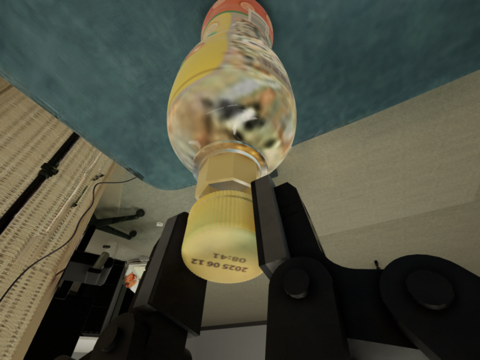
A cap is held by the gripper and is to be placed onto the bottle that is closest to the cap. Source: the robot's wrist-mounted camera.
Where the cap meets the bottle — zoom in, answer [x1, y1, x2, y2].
[150, 190, 300, 340]
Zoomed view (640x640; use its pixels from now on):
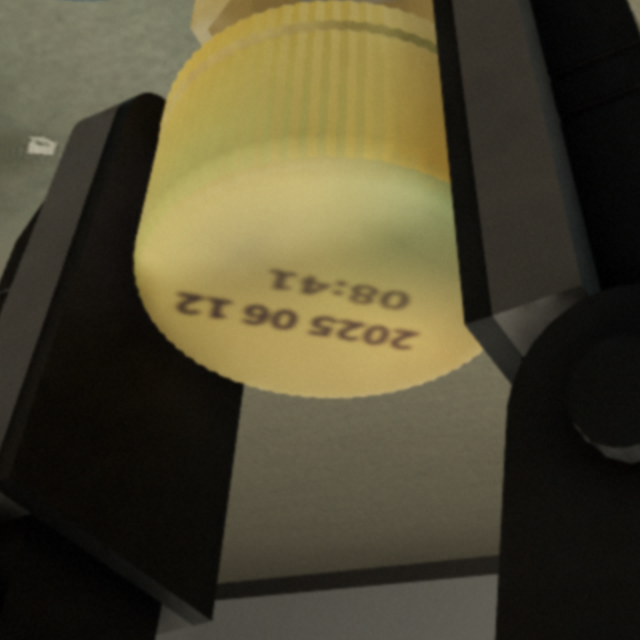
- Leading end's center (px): [337, 135]
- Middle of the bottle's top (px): [335, 42]
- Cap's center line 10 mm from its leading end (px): [333, 223]
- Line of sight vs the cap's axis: 44.9°
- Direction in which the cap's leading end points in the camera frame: [-0.01, -0.56, 0.83]
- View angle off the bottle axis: 52.8°
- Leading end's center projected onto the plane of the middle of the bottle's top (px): [339, 82]
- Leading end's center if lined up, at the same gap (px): [332, 96]
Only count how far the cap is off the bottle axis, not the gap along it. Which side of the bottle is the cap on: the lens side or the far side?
the far side
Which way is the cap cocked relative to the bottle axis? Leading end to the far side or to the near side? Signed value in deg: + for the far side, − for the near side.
13.4
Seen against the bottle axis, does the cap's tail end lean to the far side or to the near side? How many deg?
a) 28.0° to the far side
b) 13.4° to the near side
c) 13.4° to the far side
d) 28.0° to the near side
b
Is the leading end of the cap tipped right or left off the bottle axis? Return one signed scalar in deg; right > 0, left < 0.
-0.3
